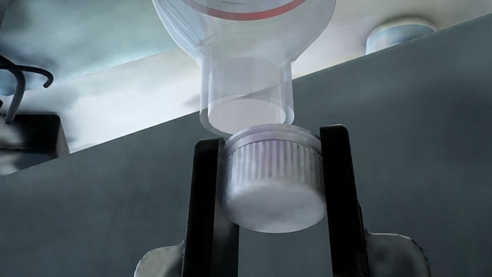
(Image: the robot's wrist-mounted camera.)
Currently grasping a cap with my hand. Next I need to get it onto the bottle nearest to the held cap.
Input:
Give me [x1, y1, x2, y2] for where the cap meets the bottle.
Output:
[200, 0, 410, 210]
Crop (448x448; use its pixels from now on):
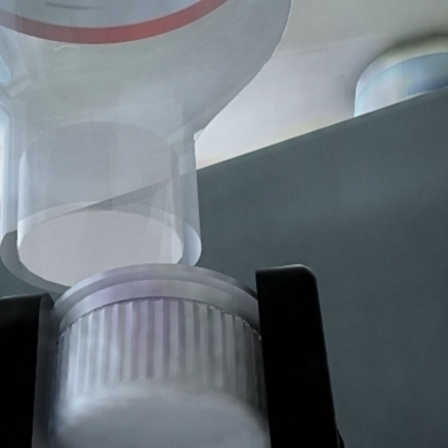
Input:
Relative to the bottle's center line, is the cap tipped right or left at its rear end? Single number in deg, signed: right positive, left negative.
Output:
-3
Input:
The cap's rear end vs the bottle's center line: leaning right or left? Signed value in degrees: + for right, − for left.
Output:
-3
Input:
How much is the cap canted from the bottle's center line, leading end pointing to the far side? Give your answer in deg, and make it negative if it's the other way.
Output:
11
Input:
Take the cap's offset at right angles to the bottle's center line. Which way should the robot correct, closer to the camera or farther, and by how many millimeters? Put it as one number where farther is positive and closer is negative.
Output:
+6.5 mm
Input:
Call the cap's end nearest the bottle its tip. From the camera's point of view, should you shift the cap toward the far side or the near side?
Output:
The far side
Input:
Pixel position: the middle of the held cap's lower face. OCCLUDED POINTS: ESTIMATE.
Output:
(159, 329)
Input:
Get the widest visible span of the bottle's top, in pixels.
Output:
164
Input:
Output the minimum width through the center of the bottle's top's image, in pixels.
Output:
78
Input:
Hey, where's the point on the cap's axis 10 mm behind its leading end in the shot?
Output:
(159, 401)
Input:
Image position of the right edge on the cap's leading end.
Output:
(273, 330)
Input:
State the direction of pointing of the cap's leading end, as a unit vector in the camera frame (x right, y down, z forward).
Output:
[0.04, -0.80, 0.59]
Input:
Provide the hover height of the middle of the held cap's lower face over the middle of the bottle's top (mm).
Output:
14.3
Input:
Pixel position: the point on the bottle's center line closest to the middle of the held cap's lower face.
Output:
(102, 352)
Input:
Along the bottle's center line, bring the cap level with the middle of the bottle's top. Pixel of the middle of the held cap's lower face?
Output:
(155, 227)
